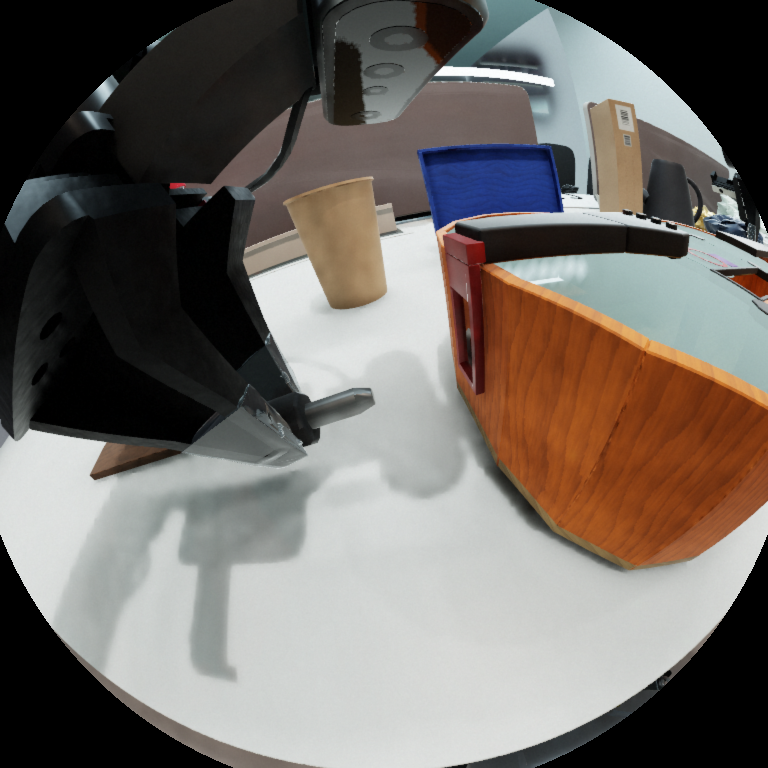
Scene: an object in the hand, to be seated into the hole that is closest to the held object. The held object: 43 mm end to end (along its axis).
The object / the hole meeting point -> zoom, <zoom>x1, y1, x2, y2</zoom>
<zoom>260, 230, 500, 470</zoom>
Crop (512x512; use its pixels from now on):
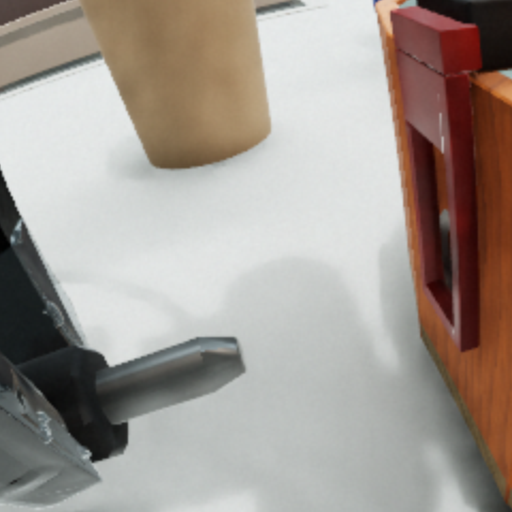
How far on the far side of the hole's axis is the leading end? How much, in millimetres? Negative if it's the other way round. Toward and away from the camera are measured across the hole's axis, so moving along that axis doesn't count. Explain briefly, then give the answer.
Leading end at [242, 353], hole at [434, 227]
Gap along the axis ≈ 29.2 mm
Pushed straight in, it lands at [438, 299]
Its miss has a component of 14.8 px further from the camera
Scale that way ≈ 1.97 px/mm
Offset = 14.8 / 1.97 = 7.5 mm
=> +7.5
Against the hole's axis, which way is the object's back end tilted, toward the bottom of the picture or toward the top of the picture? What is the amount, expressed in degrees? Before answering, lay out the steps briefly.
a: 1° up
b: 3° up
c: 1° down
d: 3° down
Leading end at [242, 353]
20 mm back along its center line: [114, 395]
If it were straight, that would be at [110, 389]
The difference has a component of 7.8 px toward the bottom of the picture
At about 6.84 px/mm, that's 7.8 / 6.84 = 1.1 mm
Its back end leans asin(1.1 / 20) = 3° that way, so its leading end points toward the top of the picture
=> d
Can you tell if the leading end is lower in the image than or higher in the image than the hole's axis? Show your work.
Leading end at [242, 353], hole at [434, 227]
Gap along the axis ≈ 29.2 mm
Pushed straight in, it lands at [438, 299]
Its miss has a component of 70.8 px toward the bottom of the picture
Scale that way ≈ 7.27 px/mm
Offset = 70.8 / 7.27 = 9.7 mm
=> Lower
